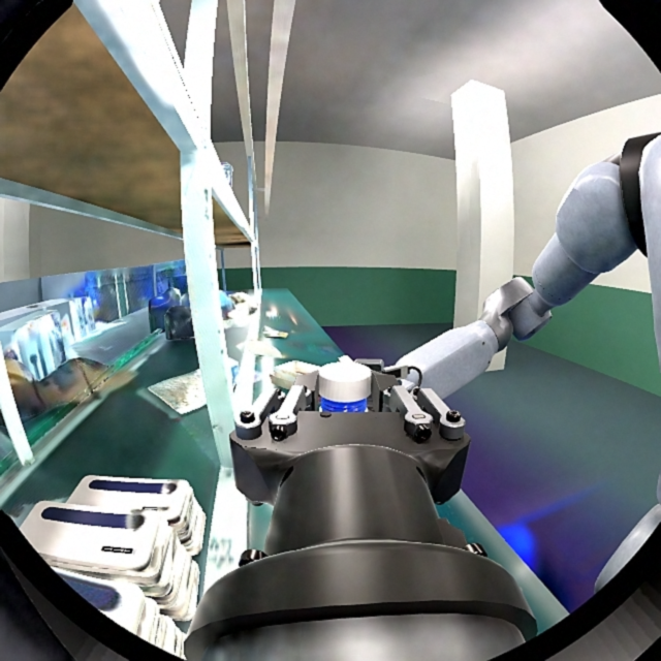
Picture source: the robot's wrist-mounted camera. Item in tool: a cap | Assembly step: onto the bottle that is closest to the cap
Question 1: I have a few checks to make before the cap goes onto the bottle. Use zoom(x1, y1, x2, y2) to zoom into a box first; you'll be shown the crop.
zoom(290, 330, 400, 440)
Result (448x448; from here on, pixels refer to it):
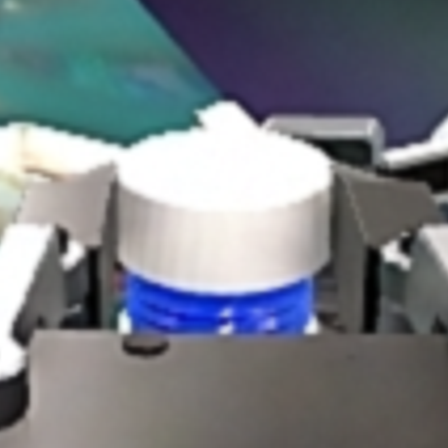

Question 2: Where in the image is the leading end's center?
(222, 247)

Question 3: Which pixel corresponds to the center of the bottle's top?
(220, 259)

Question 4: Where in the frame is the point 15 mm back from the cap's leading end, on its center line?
(224, 163)

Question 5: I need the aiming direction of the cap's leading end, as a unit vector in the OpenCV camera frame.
[-0.01, 0.97, 0.23]

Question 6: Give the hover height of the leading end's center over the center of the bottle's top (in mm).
3.0 mm

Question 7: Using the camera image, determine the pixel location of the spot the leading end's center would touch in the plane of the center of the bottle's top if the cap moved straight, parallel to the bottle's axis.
(221, 263)

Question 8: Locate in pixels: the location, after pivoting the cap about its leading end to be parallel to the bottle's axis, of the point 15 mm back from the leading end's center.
(223, 162)

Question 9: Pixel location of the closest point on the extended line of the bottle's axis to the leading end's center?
(220, 243)

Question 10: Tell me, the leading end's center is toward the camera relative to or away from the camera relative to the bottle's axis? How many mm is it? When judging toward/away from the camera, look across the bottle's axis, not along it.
toward, 1.7 mm

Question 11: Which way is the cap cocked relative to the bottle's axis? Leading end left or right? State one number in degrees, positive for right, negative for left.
0
